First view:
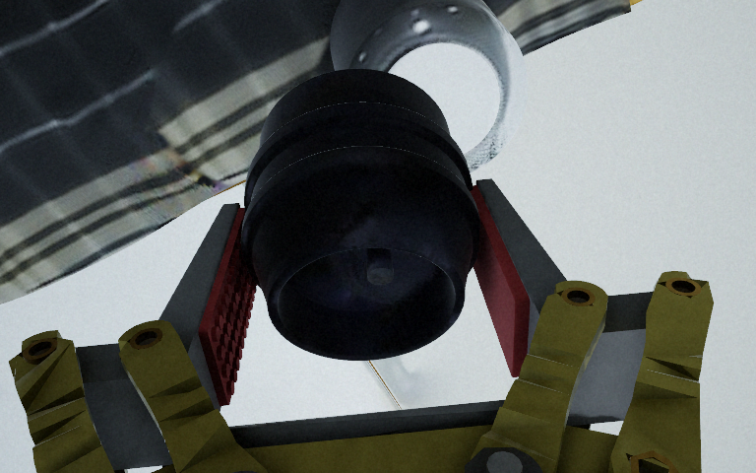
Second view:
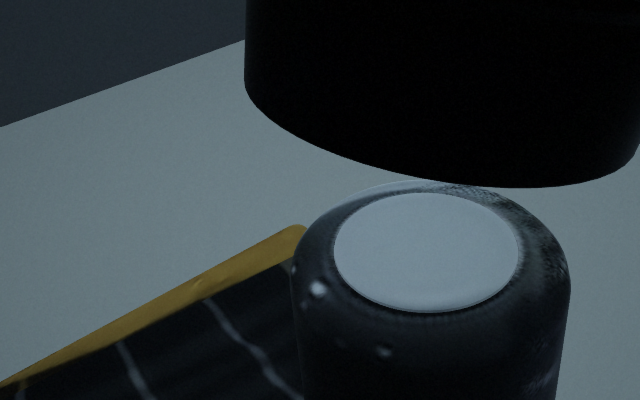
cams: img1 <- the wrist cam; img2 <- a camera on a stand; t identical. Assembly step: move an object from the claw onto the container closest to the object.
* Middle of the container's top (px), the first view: [438, 104]
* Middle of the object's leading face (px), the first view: [355, 152]
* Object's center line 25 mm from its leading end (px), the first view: [359, 207]
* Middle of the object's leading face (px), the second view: [432, 94]
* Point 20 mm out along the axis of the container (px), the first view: [445, 123]

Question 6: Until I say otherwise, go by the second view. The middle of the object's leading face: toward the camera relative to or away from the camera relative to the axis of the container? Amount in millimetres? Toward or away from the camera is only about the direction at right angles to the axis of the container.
Toward, 36.0 mm
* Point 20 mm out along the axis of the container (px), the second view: [420, 185]
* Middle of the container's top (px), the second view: [421, 244]
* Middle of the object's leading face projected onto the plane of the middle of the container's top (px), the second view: [432, 347]

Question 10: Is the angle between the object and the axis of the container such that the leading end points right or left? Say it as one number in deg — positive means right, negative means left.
-12
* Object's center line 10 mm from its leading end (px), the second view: [446, 31]

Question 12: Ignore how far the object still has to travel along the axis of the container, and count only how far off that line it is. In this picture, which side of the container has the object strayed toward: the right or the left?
It has strayed toward the right.

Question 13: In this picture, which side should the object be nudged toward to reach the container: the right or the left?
It should be nudged toward the left.
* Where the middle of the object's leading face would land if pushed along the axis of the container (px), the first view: [353, 85]
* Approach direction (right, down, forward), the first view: [-0.05, -0.55, 0.83]
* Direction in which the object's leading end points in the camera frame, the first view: [-0.07, -0.73, 0.68]

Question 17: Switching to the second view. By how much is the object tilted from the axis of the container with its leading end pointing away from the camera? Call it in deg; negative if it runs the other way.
-5

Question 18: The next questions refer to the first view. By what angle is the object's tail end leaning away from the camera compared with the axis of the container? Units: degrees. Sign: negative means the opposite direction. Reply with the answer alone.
+13

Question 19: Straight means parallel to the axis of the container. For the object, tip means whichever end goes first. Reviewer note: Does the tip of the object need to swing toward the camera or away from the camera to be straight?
The tip needs to swing 13° away from the camera.
